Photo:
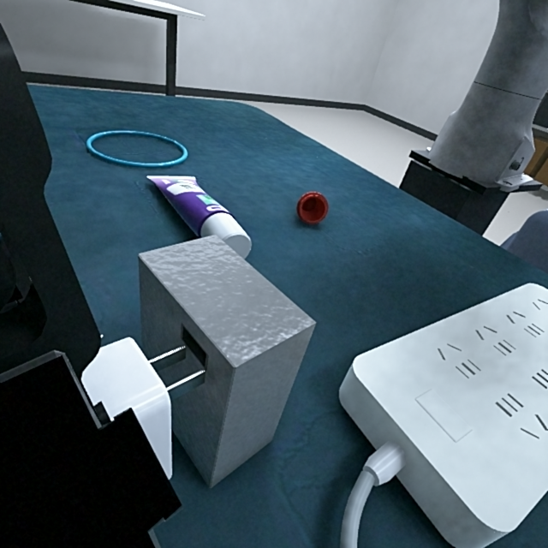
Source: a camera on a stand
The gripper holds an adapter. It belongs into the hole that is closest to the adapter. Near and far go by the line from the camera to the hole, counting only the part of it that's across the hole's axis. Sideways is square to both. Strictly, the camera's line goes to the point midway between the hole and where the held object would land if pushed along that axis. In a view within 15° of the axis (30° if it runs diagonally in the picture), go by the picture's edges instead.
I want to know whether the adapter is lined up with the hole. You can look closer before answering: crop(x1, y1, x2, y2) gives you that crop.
crop(80, 280, 250, 450)
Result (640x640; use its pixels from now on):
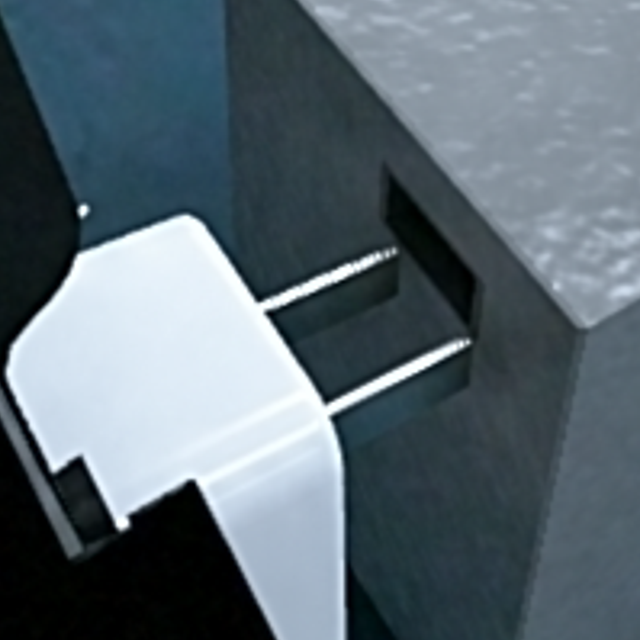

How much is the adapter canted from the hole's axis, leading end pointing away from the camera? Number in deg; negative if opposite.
-0.7

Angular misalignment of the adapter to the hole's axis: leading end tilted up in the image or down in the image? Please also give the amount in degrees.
down, 0.9°

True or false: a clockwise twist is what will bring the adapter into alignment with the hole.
True

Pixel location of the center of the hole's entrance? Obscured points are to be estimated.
[428, 249]

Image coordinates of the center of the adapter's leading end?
[432, 312]

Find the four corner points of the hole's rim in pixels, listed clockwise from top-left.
[388, 171], [476, 278], [469, 329], [385, 222]

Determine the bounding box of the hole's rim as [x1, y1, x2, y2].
[385, 171, 476, 329]

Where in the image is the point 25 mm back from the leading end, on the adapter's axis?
[156, 445]

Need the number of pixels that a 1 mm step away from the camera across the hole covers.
4.3

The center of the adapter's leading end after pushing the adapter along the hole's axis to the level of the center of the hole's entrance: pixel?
[447, 305]
